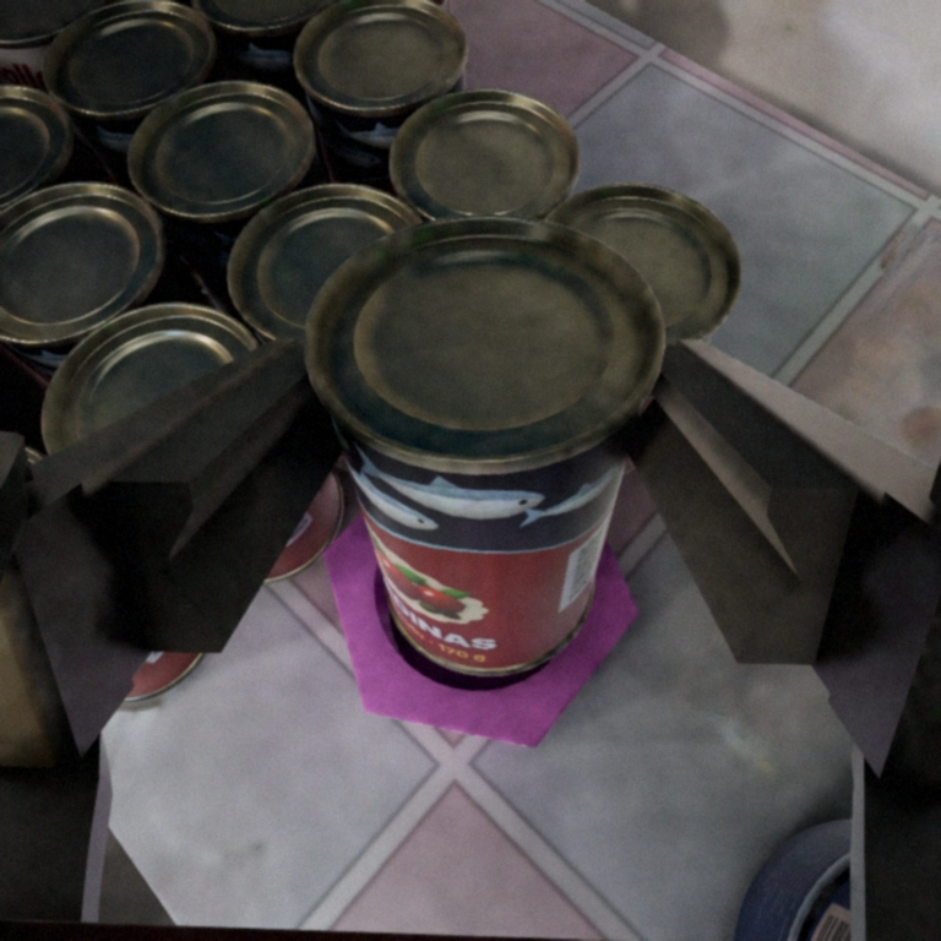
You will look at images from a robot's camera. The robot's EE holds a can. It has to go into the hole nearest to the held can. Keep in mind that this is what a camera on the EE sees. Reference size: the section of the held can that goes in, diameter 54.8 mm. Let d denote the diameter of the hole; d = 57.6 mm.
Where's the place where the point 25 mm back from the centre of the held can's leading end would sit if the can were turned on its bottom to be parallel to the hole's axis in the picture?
x=490, y=547

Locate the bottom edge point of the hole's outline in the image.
x=478, y=691

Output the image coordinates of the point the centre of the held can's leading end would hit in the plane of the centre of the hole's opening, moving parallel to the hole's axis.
x=488, y=581

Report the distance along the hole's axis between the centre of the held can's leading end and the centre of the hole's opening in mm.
Unclear from nearly end-on: about 0 to 14 mm. A side view would settle it.

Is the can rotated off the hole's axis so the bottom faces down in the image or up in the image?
down

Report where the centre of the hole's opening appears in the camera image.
x=477, y=581

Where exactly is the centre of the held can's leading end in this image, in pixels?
x=488, y=573

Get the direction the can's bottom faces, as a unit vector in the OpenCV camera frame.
[0.03, 0.58, 0.82]

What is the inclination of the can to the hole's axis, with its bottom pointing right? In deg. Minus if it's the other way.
1

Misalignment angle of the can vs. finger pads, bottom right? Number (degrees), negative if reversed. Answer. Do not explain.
1

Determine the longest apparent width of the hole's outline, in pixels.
208

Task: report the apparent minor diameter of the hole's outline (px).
204

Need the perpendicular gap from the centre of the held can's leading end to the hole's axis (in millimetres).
3.0

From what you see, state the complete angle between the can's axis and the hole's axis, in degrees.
12
